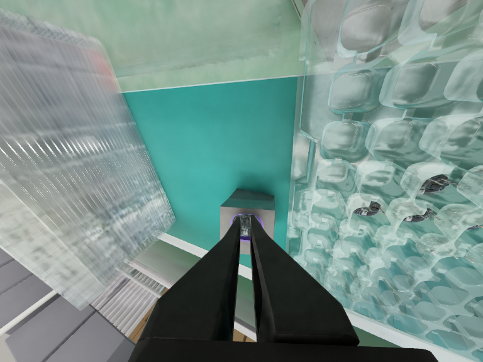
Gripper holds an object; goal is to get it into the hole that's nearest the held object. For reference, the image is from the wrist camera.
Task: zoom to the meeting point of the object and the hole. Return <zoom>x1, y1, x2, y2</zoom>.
<zoom>200, 160, 300, 260</zoom>
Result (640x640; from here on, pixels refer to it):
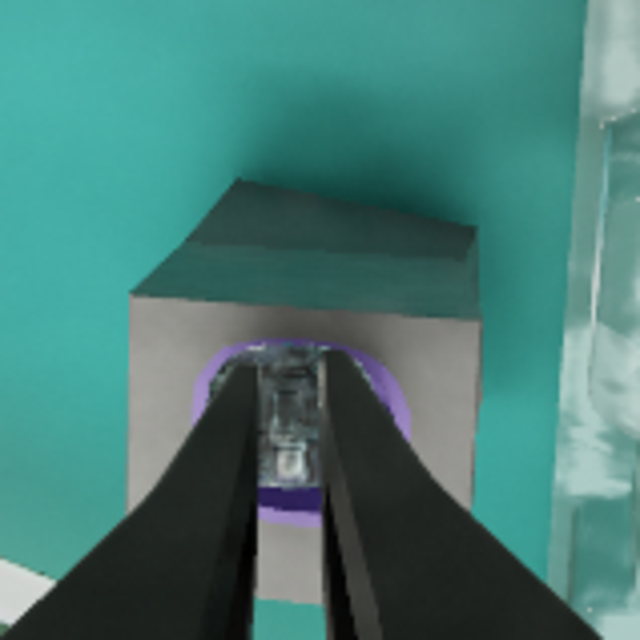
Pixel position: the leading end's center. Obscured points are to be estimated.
x=290, y=415
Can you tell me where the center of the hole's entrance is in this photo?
x=297, y=433
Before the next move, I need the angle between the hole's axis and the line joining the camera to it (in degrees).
25°
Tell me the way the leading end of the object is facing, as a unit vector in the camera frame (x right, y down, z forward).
[0.03, -0.11, 0.99]
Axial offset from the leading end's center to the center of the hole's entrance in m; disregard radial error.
0.008 m
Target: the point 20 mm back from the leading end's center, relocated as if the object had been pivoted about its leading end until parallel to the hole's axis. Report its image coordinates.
x=270, y=484
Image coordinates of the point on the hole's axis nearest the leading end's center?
x=290, y=458
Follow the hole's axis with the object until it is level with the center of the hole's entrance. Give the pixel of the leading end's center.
x=296, y=393
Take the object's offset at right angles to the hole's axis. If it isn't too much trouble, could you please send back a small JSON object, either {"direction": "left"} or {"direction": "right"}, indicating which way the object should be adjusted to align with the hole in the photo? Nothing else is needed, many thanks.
{"direction": "right"}
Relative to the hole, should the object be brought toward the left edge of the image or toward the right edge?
It should be brought toward the right edge.
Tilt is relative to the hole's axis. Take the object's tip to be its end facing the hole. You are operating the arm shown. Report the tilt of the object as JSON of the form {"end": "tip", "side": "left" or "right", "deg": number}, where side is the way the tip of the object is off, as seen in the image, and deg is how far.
{"end": "tip", "side": "left", "deg": 7}
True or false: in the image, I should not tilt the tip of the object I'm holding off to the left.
True
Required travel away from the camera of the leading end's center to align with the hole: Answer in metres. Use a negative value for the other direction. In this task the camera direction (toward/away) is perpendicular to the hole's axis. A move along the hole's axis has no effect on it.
0.006
